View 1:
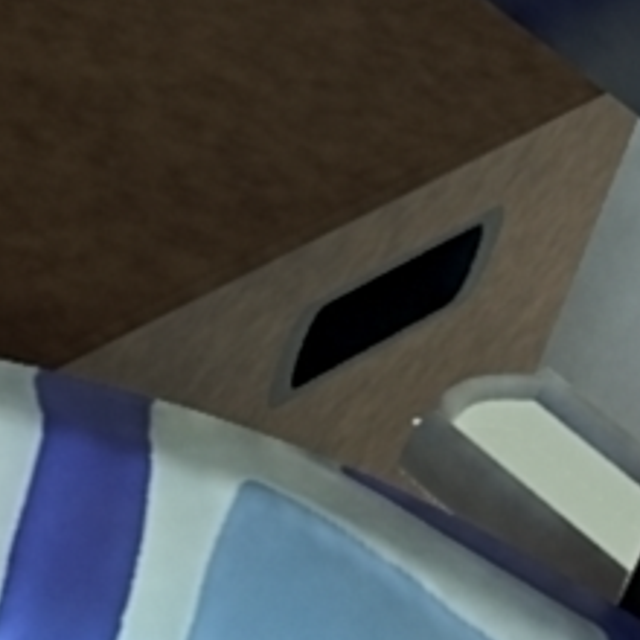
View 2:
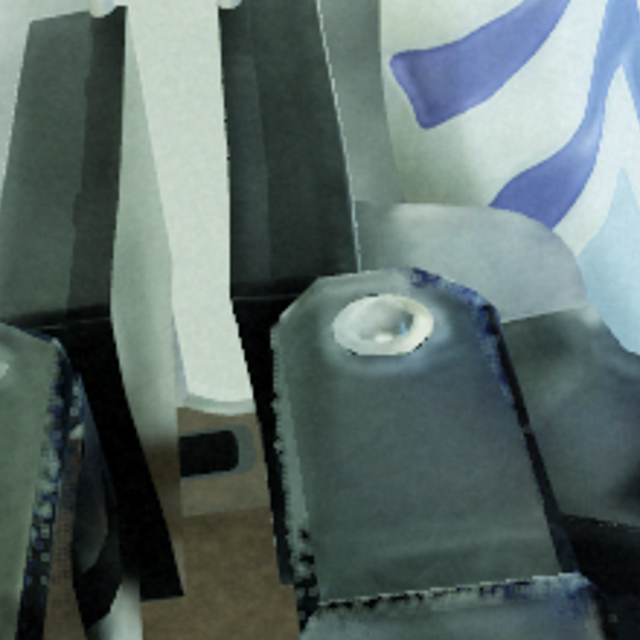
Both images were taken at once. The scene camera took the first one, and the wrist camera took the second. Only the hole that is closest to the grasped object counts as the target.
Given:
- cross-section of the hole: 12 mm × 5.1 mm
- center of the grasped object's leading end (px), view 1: (451, 397)
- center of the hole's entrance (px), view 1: (389, 304)
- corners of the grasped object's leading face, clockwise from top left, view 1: (394, 393), (532, 344), (503, 400), (365, 452)
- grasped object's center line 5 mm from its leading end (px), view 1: (539, 470)
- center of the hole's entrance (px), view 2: (166, 459)
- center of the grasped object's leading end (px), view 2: (231, 408)
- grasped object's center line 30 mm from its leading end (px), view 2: (180, 81)
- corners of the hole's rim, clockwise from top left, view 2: (95, 448), (236, 428), (240, 469), (94, 489)
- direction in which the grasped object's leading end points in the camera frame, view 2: [0.13, 0.82, 0.55]
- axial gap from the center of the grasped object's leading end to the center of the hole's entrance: 7.7 mm
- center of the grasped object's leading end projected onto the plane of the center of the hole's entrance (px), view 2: (245, 480)
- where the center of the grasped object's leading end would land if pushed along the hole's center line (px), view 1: (316, 287)
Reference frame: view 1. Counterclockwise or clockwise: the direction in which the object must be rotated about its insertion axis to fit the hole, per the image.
counterclockwise
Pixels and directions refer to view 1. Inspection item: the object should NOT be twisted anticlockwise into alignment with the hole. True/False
False
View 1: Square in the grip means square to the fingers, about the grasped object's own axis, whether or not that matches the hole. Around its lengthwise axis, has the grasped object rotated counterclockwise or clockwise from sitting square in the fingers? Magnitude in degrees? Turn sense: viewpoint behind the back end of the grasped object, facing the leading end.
clockwise, 10 deg
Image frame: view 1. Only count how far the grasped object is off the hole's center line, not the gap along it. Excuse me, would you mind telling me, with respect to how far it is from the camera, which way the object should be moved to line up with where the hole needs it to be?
Farther from the camera
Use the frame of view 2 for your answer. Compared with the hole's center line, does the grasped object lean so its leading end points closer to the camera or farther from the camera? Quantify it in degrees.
0 deg
